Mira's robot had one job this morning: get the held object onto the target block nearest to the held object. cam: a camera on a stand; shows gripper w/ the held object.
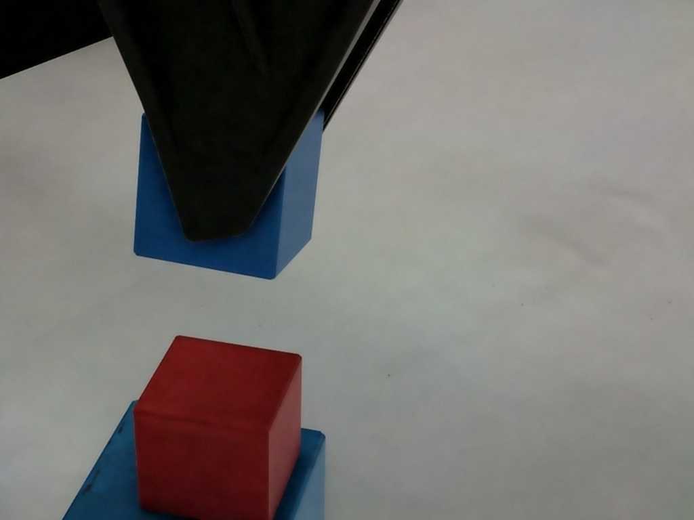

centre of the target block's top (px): [219, 380]
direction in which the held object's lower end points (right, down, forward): [-0.11, 0.94, 0.31]
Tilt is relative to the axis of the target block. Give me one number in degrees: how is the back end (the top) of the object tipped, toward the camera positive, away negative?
-13.3°
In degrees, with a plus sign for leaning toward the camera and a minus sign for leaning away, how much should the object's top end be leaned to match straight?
+13.3°
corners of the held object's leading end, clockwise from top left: [131, 256], [181, 218], [312, 240], [274, 282]
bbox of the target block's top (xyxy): [130, 332, 303, 432]
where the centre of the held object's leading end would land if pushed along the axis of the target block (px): [228, 380]
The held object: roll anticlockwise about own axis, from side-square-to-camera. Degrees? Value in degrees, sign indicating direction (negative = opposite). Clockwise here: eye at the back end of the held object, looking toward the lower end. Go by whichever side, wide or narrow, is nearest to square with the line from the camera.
-16.3
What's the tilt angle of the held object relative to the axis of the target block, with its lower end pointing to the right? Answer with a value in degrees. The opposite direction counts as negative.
-6.0
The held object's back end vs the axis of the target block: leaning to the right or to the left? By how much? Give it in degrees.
right, 6.0°
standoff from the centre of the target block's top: 3.4 cm
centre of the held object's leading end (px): [225, 248]
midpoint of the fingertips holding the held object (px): [243, 213]
